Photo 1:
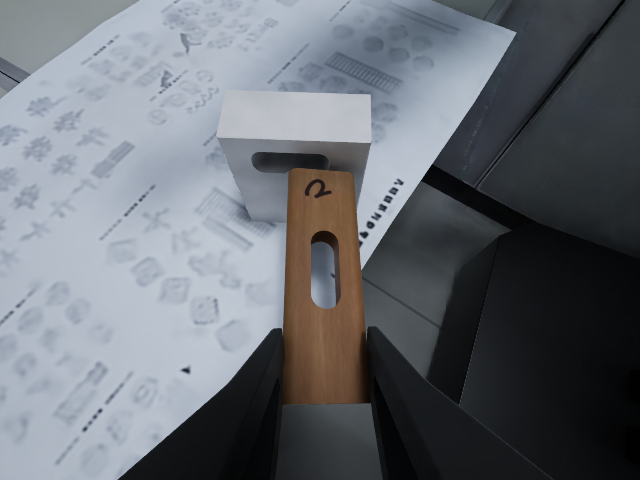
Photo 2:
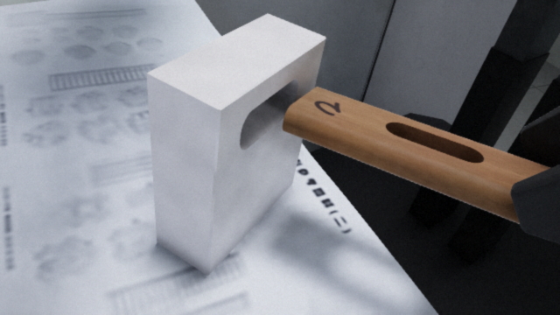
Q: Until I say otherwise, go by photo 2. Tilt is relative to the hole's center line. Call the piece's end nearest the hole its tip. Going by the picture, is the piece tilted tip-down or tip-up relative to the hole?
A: tip-down
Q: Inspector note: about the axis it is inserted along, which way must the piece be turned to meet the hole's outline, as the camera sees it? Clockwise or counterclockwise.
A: counterclockwise
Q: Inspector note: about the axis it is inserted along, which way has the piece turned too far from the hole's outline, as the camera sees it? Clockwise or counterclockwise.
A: clockwise
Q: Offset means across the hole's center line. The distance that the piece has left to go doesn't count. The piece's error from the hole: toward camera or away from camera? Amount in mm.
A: Away from camera, 12 mm.
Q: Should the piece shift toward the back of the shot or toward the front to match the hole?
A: Toward the front
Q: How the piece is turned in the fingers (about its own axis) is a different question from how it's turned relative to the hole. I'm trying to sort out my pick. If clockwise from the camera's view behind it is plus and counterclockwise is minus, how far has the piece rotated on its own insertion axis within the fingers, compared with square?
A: 9°
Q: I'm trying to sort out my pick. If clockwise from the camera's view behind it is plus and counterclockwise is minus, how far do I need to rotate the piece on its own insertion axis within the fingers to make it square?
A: -9°
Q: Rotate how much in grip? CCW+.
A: +9°
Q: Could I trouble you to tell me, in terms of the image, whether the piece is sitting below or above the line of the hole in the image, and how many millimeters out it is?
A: Above, 6 mm
